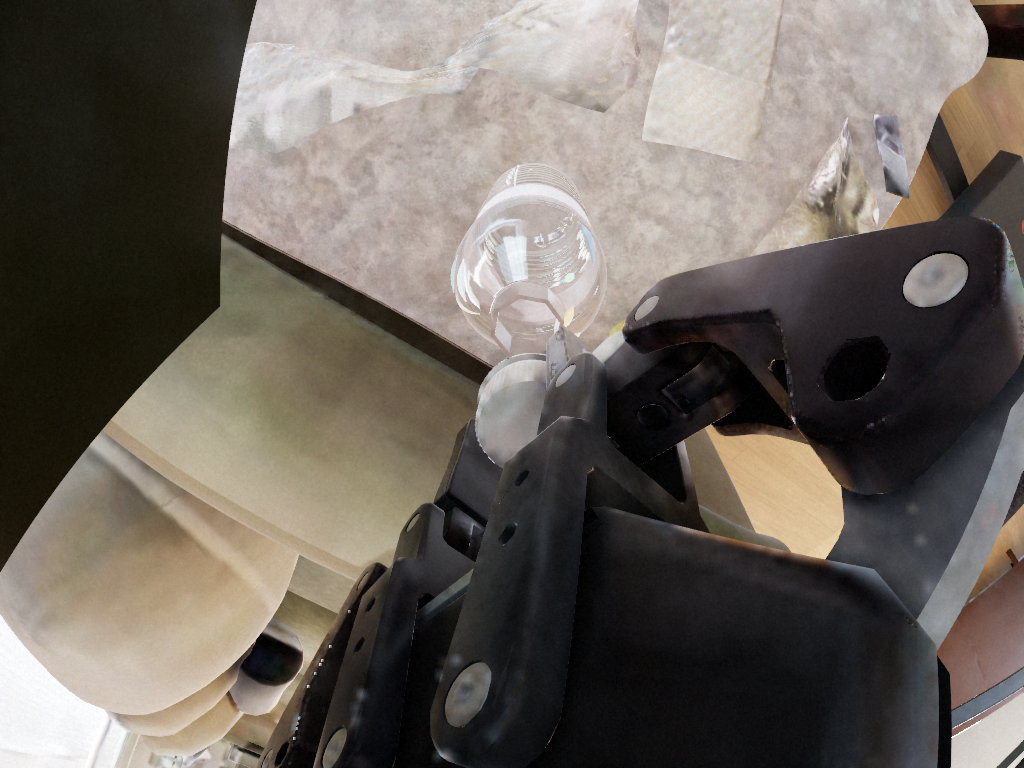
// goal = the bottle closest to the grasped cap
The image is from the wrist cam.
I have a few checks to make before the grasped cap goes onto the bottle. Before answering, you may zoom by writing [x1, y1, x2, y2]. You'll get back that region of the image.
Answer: [460, 280, 680, 500]
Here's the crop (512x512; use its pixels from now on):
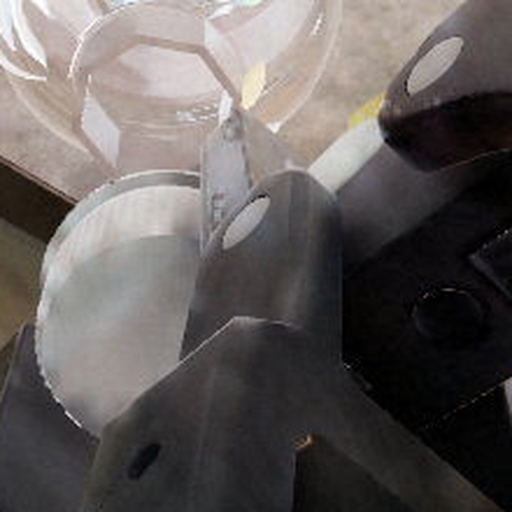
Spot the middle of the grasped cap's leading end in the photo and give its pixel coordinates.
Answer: (168, 291)
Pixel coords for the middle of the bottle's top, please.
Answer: (156, 113)
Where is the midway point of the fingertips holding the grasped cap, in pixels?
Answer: (173, 286)
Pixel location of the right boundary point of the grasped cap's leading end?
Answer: (296, 297)
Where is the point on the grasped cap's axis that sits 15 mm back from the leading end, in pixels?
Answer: (166, 349)
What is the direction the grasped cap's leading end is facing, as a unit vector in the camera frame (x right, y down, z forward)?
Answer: [0.05, -0.37, 0.93]
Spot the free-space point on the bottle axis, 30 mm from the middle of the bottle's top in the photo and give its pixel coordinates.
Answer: (148, 231)
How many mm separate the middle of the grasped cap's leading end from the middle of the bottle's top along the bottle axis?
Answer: 30.7 mm
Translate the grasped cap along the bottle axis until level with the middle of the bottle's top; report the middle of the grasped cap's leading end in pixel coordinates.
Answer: (172, 163)
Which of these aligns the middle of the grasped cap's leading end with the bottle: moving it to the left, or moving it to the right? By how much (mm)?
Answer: Left, 2.7 mm
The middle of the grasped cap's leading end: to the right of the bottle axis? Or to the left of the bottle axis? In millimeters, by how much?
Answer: Right, 2.7 mm
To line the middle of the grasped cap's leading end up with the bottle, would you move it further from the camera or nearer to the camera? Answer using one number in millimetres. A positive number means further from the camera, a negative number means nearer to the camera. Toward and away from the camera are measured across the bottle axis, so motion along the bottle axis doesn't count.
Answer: -7.9
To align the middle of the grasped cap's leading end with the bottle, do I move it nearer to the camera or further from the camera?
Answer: Nearer
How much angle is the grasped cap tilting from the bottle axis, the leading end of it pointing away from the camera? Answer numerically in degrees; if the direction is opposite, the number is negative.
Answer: 11.8
